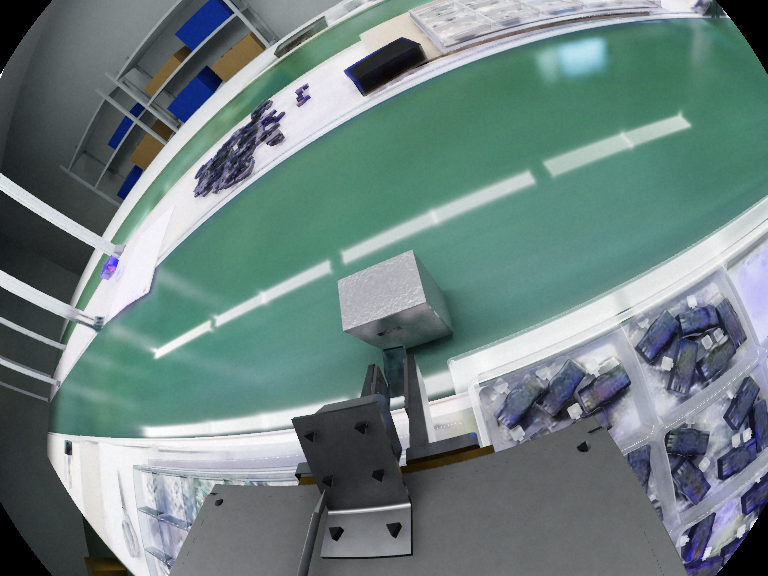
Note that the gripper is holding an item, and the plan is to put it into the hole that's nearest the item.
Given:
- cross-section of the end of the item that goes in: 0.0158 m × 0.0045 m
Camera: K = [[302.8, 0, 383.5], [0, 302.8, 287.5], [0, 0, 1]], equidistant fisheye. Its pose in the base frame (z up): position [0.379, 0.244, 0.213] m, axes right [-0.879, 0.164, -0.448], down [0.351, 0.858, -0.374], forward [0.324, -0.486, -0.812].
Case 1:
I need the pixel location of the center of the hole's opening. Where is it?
(389, 331)

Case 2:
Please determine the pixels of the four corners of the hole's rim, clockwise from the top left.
(376, 334), (399, 326), (402, 328), (380, 336)

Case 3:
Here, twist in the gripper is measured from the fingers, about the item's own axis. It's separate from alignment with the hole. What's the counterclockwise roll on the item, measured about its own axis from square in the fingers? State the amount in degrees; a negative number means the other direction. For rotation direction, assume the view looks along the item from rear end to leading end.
-12.6

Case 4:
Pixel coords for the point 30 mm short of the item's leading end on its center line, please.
(401, 392)

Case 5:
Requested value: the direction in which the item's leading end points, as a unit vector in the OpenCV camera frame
[-0.17, -0.85, 0.50]

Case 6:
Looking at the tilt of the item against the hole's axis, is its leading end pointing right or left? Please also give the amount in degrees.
left, 0.6°

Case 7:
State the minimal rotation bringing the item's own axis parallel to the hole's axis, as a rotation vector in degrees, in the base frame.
[-1, 0, -1]

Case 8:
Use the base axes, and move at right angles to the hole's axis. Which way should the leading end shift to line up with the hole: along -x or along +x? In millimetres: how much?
-x, 0.4 mm

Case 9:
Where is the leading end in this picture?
(392, 347)

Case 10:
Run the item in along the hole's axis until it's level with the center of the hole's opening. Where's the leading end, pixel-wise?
(390, 332)

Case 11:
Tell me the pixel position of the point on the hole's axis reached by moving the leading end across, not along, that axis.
(392, 346)

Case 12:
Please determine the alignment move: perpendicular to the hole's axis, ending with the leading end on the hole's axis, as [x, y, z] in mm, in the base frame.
[-0.4, 0.0, 1.6]

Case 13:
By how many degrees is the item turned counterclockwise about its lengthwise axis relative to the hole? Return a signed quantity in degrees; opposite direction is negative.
-22.0

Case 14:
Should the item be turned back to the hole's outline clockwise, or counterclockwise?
counterclockwise

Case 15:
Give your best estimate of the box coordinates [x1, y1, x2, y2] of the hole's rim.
[376, 326, 402, 336]
